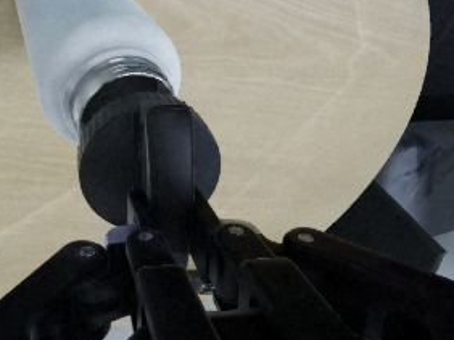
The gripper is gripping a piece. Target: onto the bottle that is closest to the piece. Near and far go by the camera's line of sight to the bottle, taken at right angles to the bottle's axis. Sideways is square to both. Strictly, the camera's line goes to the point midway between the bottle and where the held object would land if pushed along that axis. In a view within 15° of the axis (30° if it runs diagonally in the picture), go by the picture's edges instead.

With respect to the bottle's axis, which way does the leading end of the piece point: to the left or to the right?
right

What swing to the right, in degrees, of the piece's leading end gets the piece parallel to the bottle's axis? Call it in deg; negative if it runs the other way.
-3.8

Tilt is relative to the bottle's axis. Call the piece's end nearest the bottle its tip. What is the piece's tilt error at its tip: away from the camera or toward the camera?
The tip is off by 14.6° away from the camera.

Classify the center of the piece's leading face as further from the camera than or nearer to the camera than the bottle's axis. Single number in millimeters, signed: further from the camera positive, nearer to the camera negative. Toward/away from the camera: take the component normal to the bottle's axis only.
8.4
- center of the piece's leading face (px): [143, 153]
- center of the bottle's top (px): [128, 119]
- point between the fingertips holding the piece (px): [162, 208]
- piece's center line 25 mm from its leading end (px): [152, 178]
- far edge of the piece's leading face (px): [168, 202]
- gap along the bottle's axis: 20.4 mm
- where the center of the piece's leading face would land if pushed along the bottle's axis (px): [131, 131]
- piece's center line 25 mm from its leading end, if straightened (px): [160, 186]
